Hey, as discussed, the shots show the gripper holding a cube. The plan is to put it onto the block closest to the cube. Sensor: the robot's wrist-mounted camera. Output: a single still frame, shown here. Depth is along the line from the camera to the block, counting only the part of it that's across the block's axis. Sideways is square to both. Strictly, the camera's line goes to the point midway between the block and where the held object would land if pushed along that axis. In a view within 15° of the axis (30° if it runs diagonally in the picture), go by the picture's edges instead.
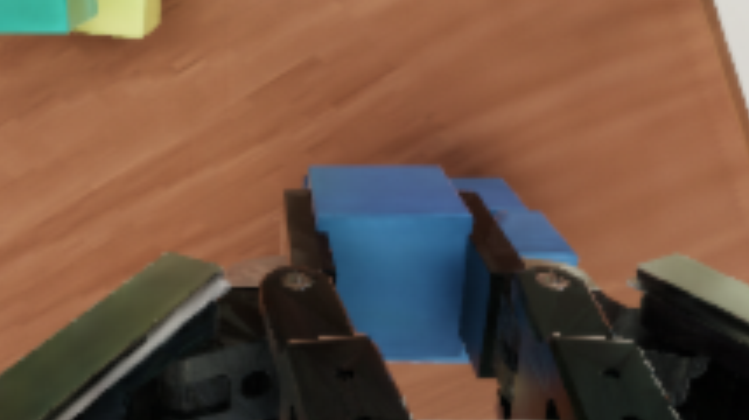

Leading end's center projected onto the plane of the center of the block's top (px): [369, 220]
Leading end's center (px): [371, 228]
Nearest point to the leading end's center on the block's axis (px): [448, 319]
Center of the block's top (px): [444, 309]
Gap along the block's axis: 5 mm
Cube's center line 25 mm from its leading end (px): [389, 280]
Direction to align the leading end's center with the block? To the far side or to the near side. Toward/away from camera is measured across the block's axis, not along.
Far side
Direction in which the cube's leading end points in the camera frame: [-0.03, -0.31, 0.95]
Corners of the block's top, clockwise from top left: [317, 249], [580, 254], [565, 367], [313, 362]
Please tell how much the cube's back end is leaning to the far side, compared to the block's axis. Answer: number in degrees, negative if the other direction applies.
2
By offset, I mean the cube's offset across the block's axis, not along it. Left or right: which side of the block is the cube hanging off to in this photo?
left
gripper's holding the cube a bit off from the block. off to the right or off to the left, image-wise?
to the left
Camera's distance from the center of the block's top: 19.9 cm
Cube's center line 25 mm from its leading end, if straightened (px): [385, 277]
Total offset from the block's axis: 29 mm
